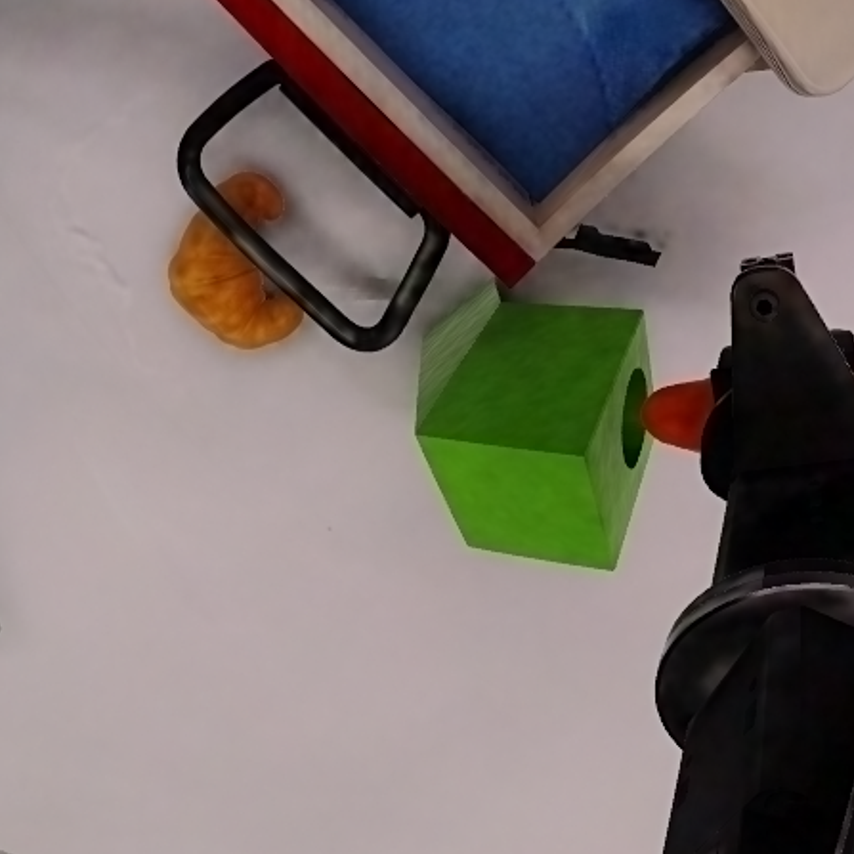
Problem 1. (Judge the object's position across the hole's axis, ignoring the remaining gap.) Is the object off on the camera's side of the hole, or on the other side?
the camera's side
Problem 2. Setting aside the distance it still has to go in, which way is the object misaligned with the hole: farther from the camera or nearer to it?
Nearer
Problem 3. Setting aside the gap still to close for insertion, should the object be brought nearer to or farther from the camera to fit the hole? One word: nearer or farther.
farther
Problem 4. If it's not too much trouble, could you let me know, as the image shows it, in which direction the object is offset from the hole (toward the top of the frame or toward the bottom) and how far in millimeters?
Toward the top of the frame, 1.9 mm
